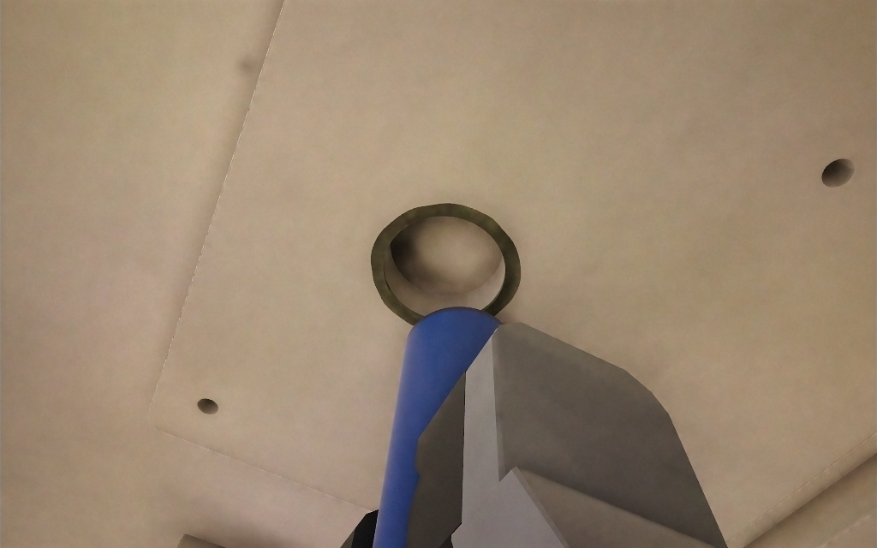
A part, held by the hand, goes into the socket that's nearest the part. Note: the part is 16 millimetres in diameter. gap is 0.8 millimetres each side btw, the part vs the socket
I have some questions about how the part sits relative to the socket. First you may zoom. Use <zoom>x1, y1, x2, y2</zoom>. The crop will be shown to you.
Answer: <zoom>270, 150, 640, 520</zoom>
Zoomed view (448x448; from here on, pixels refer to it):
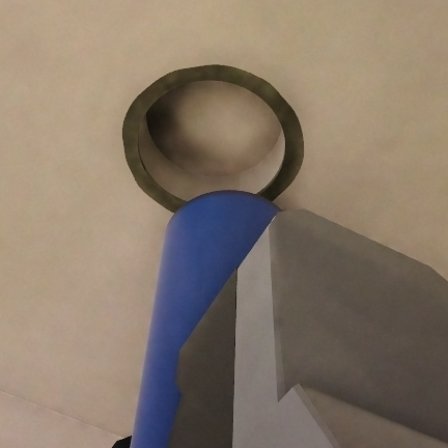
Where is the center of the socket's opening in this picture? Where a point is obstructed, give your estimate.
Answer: (210,148)
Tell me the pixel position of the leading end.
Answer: (230,242)
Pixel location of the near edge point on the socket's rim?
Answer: (214,79)
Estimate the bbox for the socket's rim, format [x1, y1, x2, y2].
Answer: [137, 80, 285, 209]
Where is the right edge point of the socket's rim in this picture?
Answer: (285,153)
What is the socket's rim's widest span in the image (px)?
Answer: 148 px
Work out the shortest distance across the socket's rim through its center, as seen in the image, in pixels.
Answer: 128 px
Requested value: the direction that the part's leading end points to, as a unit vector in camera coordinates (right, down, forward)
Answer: [0.05, -0.51, 0.86]
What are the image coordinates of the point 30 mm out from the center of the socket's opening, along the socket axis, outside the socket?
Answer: (191,331)
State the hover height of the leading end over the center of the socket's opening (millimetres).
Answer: 5.6 mm
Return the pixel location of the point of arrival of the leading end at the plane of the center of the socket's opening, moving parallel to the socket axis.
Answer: (231,215)
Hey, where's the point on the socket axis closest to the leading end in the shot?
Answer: (208,172)
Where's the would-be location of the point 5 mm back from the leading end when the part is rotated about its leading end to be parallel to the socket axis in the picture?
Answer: (228,269)
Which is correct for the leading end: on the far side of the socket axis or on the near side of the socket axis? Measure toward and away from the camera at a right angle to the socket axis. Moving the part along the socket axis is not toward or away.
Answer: Far side
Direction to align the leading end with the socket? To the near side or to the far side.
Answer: Near side
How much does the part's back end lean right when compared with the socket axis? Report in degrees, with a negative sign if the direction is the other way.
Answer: +1
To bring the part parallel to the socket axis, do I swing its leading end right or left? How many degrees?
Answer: Right, 1°
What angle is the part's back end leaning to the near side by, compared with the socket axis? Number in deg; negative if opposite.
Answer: -1
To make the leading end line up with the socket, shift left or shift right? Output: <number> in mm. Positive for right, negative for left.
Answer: -3.1
